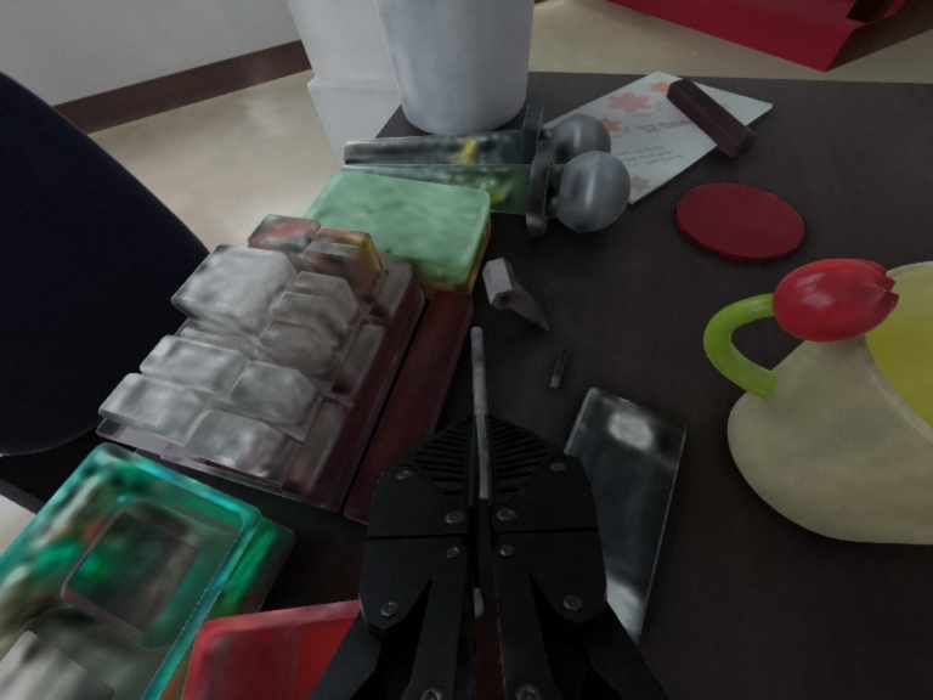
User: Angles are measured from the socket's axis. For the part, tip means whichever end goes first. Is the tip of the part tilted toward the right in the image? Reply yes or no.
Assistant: yes
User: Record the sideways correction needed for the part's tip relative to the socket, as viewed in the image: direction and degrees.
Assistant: Left, 7°
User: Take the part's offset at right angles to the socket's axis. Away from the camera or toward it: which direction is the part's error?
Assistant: Away from the camera.
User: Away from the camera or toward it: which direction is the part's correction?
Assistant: Toward the camera.
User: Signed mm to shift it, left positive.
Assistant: -20 mm
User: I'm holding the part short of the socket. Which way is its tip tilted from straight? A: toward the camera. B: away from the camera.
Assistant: B
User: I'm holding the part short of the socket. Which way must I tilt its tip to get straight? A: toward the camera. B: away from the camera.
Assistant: A
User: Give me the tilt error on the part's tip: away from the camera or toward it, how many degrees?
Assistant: Away from the camera, 3°
